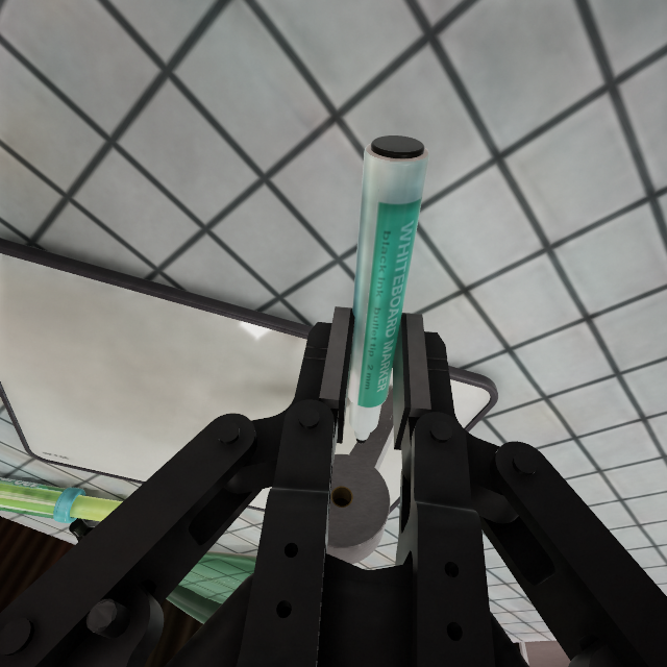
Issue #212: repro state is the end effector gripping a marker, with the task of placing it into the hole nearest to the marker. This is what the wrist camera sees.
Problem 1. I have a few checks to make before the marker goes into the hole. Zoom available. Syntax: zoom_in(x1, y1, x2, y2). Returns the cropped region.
zoom_in(280, 370, 430, 520)
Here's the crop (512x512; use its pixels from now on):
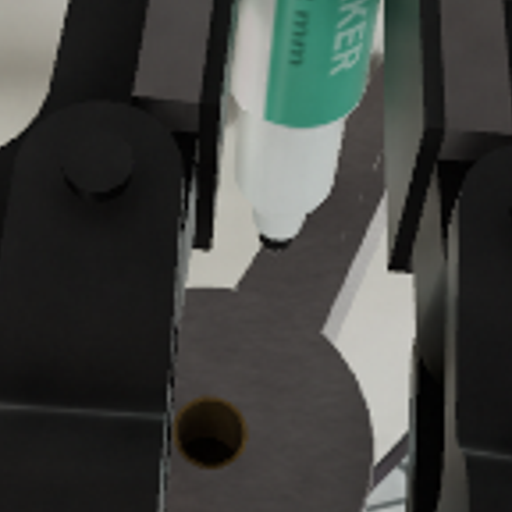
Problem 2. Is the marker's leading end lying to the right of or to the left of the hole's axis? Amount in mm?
5.4 mm right
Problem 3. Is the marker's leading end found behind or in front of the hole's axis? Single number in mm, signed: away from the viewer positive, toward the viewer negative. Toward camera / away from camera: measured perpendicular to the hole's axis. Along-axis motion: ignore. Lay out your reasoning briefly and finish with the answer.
Leading end at (274,249), hole at (210,432)
Gap along the axis ≈ 22.1 mm
Pushed straight in, it lands at (262,337)
Its miss has a component of 101.2 px away from the viewer
Scale that way ≈ 7.05 px/mm
Offset = 101.2 / 7.05 = 14.4 mm
Answer: 14.4
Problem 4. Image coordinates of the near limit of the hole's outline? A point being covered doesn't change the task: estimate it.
(206,464)
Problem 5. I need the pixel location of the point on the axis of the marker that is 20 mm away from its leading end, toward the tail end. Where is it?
(285,154)
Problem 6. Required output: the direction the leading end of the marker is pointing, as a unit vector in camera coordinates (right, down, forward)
[-0.02, 0.73, 0.68]
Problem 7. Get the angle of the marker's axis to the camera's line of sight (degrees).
33
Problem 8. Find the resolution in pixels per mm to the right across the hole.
7.7
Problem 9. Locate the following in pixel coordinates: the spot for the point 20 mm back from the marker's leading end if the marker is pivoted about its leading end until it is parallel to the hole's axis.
(286,155)
